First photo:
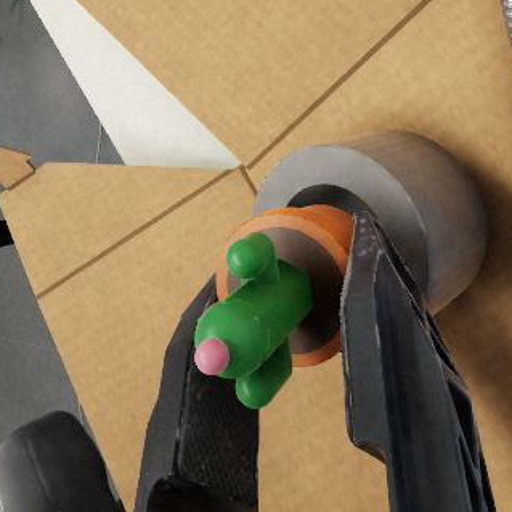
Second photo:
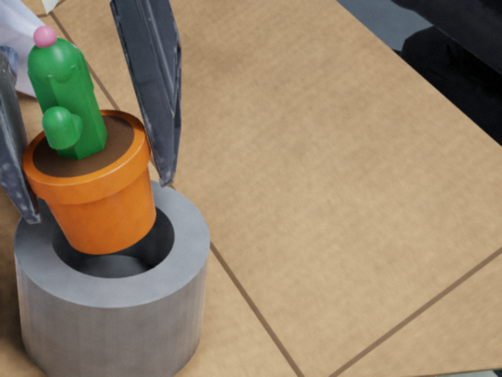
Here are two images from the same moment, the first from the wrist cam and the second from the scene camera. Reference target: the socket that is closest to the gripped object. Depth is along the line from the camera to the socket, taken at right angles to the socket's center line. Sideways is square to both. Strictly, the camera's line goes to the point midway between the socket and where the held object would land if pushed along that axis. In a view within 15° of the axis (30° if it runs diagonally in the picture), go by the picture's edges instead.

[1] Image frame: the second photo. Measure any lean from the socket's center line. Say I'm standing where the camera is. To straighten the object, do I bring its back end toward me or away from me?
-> Toward
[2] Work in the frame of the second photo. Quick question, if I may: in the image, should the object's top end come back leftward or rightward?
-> It should come back 15° rightward.
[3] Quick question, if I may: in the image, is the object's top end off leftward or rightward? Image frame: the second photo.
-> It is off 15° leftward.
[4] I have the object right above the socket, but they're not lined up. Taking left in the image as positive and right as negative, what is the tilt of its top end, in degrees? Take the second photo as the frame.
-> 15°
